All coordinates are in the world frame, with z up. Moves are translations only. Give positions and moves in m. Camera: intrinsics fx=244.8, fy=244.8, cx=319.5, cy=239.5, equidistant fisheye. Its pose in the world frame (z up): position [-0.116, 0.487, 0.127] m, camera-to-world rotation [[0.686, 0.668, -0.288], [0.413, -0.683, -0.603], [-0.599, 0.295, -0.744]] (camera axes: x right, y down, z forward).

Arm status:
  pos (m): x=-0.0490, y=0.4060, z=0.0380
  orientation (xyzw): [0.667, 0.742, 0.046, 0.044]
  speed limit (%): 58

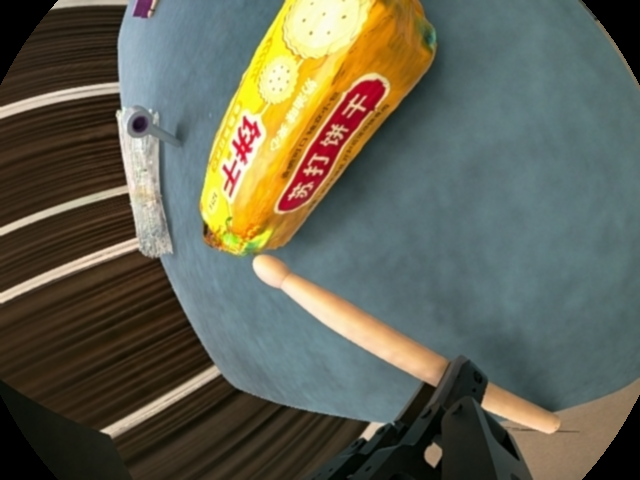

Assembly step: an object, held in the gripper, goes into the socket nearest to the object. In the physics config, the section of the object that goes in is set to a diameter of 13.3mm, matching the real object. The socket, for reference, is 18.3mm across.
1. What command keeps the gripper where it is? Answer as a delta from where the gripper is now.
x=0.0000, y=0.0000, z=0.0000
